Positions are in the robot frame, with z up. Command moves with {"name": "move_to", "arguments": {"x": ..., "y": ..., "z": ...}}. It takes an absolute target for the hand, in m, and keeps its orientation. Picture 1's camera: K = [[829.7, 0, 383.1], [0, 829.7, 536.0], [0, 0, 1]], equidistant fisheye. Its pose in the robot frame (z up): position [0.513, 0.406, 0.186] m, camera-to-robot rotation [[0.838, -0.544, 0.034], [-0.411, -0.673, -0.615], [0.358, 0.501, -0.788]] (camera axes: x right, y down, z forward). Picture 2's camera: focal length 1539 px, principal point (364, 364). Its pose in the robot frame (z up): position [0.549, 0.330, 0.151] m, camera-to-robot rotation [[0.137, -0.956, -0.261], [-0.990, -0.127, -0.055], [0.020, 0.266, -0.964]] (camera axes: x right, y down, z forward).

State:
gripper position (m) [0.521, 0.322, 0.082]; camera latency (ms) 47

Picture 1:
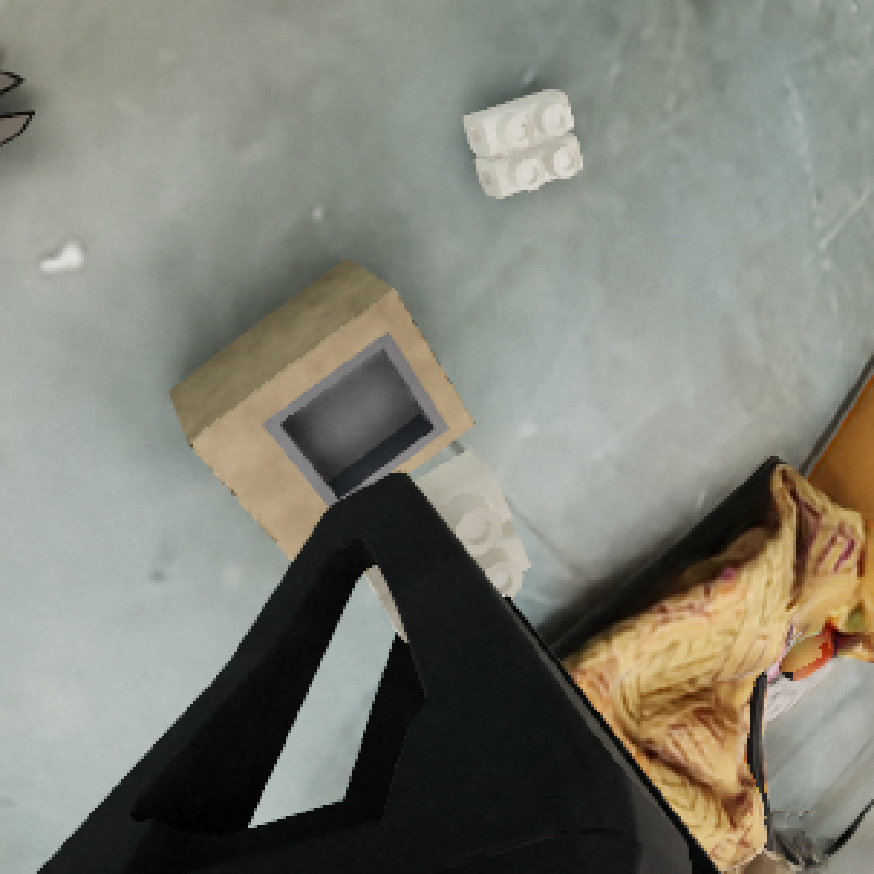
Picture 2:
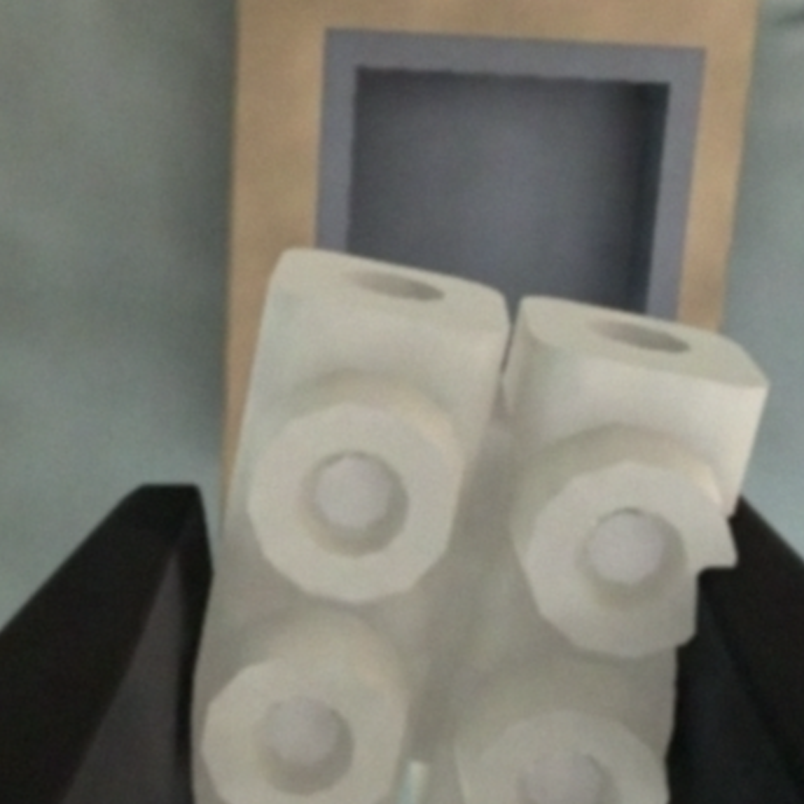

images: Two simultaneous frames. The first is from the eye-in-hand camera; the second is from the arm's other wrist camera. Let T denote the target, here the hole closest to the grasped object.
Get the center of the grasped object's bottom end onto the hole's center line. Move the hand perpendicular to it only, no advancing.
{"name": "move_to", "arguments": {"x": 0.526, "y": 0.315, "z": 0.082}}
